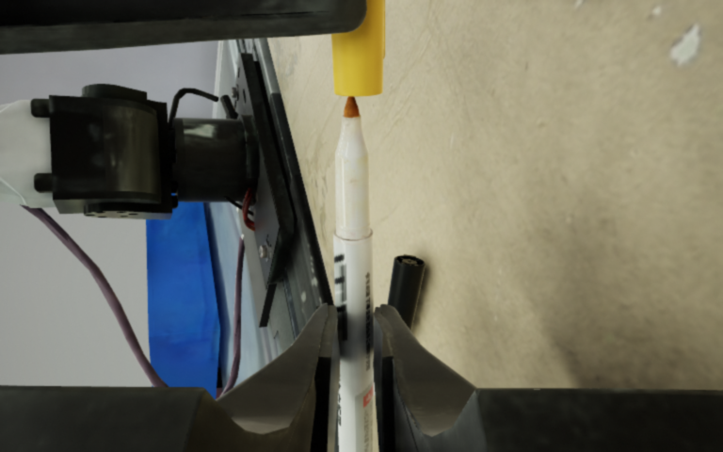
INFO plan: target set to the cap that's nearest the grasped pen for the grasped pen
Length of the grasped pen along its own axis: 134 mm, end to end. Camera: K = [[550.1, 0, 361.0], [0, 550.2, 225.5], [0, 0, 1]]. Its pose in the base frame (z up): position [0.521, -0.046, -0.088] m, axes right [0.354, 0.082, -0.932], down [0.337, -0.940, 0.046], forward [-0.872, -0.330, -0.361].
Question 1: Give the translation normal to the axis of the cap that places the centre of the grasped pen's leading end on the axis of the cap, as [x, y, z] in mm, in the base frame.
[-0.1, 0.2, -1.7]

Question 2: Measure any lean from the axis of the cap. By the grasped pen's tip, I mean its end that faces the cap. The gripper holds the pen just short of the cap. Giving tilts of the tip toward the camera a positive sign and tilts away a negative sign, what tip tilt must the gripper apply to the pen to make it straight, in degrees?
-4.1°

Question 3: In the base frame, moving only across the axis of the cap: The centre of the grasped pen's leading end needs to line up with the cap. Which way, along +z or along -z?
-z

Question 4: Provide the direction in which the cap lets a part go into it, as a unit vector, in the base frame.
[0.00, 0.99, 0.11]

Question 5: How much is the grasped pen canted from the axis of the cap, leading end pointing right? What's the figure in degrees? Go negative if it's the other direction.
0.8

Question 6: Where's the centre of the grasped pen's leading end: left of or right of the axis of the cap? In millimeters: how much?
Left, 1.6 mm

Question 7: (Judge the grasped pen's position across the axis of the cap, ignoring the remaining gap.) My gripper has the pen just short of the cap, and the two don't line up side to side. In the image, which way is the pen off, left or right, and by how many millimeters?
Left, 1.6 mm

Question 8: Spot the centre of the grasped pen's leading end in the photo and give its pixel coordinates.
(351, 95)

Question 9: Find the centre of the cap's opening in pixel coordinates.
(358, 92)

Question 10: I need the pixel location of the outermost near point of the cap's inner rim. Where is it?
(358, 96)

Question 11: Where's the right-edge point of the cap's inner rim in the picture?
(379, 92)

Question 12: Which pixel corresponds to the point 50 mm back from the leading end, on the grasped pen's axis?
(354, 287)

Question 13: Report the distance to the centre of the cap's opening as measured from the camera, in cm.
12.6 cm

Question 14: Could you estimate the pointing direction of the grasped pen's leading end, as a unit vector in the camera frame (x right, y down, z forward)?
[-0.01, -0.90, -0.43]

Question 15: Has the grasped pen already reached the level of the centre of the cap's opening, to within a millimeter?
Yes

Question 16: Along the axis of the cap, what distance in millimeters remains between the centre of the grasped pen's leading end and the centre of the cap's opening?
0.4 mm

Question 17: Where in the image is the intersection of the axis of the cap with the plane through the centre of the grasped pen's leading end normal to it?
(358, 94)

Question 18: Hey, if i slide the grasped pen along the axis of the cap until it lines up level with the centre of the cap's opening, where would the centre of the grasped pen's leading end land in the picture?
(351, 93)
